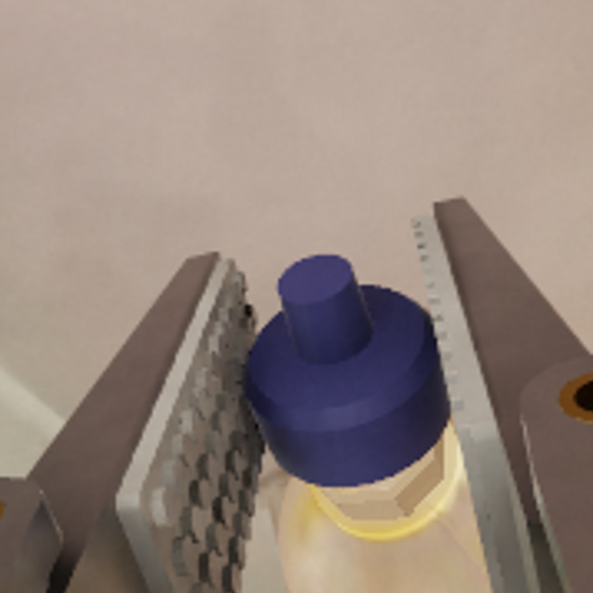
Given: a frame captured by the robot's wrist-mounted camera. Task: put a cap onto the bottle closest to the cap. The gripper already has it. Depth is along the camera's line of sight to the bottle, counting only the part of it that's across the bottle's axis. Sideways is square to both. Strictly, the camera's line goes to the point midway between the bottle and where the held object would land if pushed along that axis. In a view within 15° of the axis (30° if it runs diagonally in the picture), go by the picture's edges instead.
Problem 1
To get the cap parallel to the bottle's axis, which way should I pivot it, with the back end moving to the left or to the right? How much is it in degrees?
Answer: Left, 9°
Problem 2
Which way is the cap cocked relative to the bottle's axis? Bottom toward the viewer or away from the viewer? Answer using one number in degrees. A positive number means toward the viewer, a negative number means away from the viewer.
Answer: 13
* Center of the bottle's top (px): (368, 435)
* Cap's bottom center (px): (357, 409)
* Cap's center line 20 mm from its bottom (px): (319, 291)
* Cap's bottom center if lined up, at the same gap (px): (354, 413)
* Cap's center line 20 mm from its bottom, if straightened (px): (308, 327)
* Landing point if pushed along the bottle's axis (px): (371, 431)
